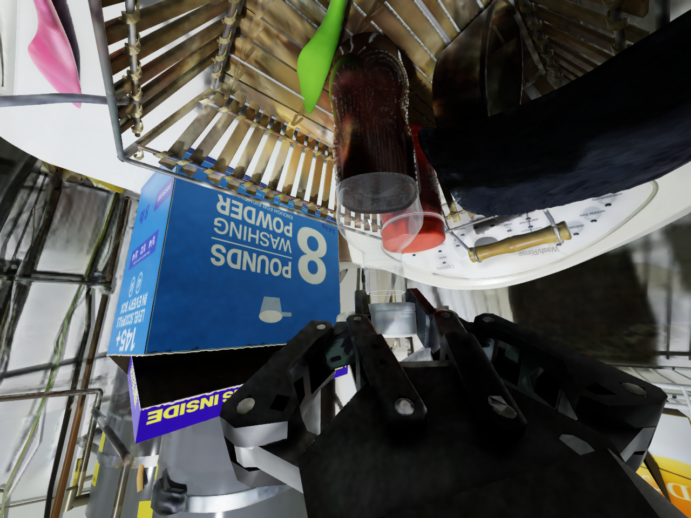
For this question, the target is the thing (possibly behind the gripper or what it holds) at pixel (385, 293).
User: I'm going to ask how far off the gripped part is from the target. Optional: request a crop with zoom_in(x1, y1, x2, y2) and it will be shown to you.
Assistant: zoom_in(340, 250, 440, 350)
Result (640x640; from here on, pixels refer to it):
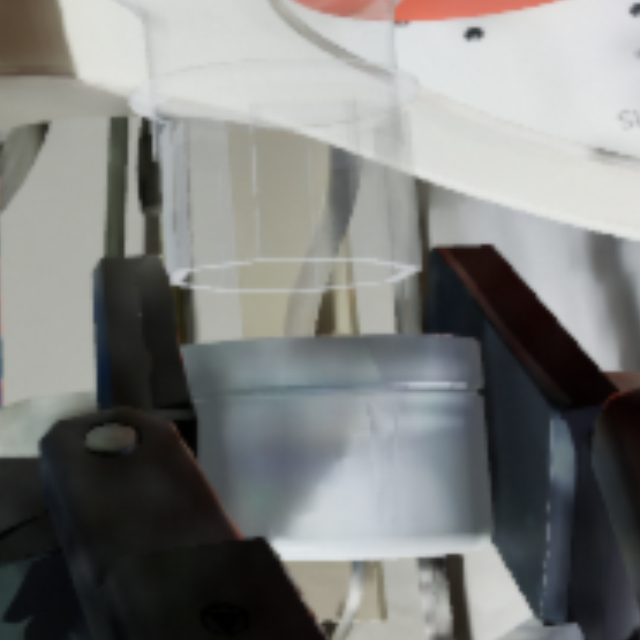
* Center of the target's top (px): [289, 276]
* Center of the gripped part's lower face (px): [317, 346]
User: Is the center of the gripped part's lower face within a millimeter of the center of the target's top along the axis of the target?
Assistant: No
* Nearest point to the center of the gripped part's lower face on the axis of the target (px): [293, 350]
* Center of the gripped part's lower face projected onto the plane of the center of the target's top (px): [312, 270]
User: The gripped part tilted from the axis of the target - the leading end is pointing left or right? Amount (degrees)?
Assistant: 0°
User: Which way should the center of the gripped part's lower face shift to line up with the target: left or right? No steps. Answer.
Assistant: Left
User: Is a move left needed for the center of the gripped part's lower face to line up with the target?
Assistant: Yes
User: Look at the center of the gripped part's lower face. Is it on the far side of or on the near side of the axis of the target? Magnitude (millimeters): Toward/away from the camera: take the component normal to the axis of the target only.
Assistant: Can't tell exactly from this view: somewhere between 6.0 mm to the near side and 6.0 mm to the far side. A closer look or another angle would help.
